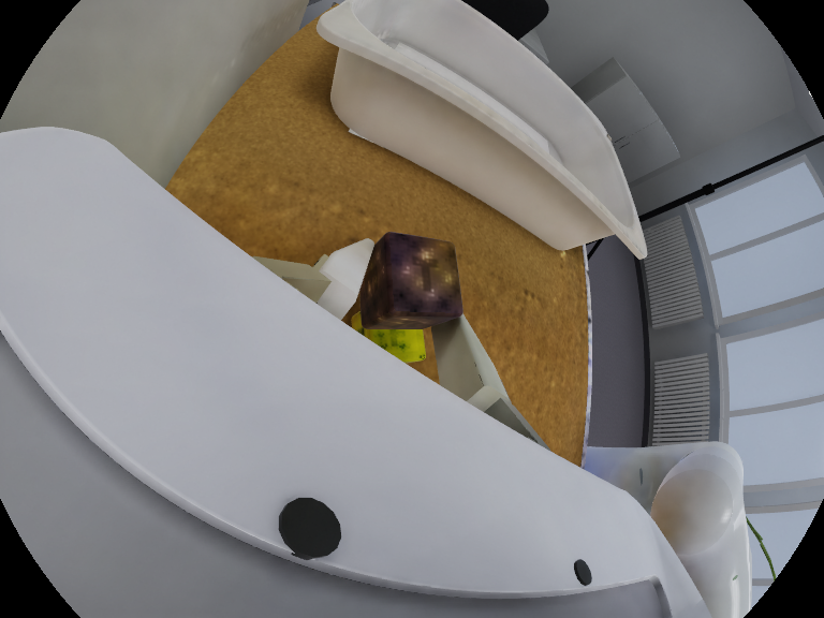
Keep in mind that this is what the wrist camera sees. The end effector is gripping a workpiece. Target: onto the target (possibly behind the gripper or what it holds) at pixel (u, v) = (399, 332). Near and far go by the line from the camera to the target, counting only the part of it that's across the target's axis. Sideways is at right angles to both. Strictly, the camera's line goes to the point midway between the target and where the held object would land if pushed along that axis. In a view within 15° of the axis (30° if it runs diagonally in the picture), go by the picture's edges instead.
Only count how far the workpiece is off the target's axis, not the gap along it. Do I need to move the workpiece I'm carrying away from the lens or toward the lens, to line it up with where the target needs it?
I need to move it away from the lens.
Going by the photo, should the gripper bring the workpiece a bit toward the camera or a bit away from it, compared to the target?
A bit away from the camera, 8.7 mm.
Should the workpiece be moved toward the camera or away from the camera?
away from the camera
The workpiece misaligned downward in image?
No
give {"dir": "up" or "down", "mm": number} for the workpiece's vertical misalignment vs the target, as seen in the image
{"dir": "up", "mm": 20.7}
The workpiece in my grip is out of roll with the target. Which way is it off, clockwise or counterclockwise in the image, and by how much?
Clockwise, by 2°.
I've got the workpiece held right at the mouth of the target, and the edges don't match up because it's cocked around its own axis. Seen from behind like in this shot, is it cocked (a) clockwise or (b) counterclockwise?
a
